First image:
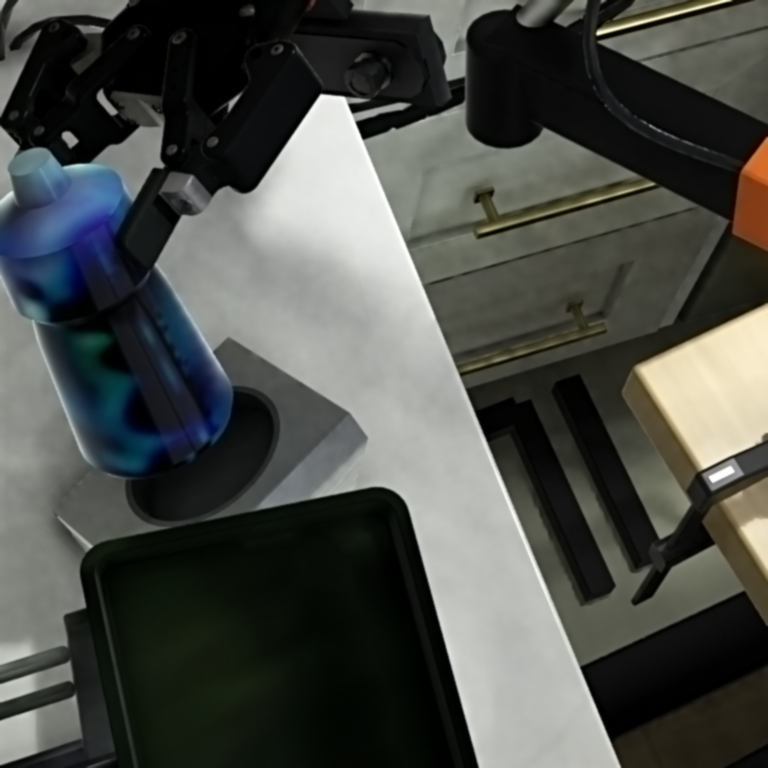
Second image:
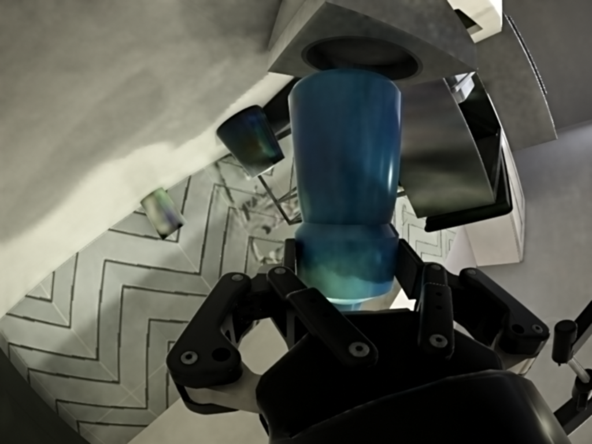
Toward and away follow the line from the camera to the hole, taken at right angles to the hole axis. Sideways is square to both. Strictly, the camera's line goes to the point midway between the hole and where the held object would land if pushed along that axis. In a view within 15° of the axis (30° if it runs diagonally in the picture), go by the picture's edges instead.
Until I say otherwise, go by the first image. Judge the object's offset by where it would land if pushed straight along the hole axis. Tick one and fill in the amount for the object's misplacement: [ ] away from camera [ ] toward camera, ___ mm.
Away from camera, 7.4 mm
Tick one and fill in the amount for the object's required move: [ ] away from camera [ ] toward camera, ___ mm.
Toward camera, 7.4 mm
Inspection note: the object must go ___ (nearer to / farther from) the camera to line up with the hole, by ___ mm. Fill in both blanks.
Nearer to, 7.4 mm
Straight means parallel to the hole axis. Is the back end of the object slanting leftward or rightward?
It slants rightward.
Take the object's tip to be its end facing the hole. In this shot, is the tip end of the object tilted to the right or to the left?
It's tilted to the left.
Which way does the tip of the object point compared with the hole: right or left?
Left
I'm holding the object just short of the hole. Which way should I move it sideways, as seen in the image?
Right.
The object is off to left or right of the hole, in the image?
Left
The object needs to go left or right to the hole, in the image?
Right
